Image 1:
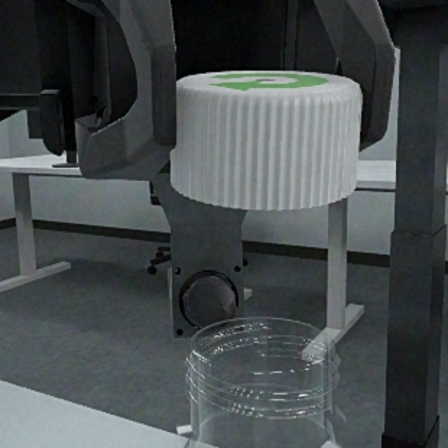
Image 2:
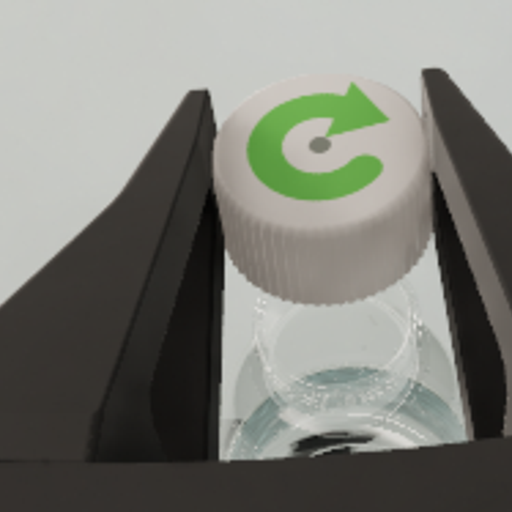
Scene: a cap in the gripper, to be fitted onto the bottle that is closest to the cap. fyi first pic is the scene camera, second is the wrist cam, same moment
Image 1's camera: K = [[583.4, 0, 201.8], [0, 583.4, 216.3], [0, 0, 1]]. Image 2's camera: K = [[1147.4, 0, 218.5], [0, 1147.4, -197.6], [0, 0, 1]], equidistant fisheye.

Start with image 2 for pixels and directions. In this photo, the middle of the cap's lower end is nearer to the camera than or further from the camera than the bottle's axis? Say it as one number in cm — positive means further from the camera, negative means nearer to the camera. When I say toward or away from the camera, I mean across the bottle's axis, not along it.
0.27
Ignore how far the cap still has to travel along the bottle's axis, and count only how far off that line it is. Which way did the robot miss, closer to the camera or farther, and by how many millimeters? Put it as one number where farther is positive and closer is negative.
+2.7 mm
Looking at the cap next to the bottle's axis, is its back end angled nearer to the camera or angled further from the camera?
further
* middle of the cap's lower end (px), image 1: (261, 180)
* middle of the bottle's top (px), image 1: (261, 341)
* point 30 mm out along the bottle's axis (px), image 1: (259, 181)
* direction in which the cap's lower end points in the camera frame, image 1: [0.01, 0.94, 0.34]
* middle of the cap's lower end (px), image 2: (327, 220)
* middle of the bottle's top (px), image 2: (336, 317)
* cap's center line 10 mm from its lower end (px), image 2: (323, 177)
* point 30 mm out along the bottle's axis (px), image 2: (327, 237)
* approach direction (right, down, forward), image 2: [0.12, 0.76, 0.64]
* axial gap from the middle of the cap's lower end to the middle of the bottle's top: 3.05 cm
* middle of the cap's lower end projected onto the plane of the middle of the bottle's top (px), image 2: (335, 303)
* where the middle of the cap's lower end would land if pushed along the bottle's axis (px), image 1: (263, 346)
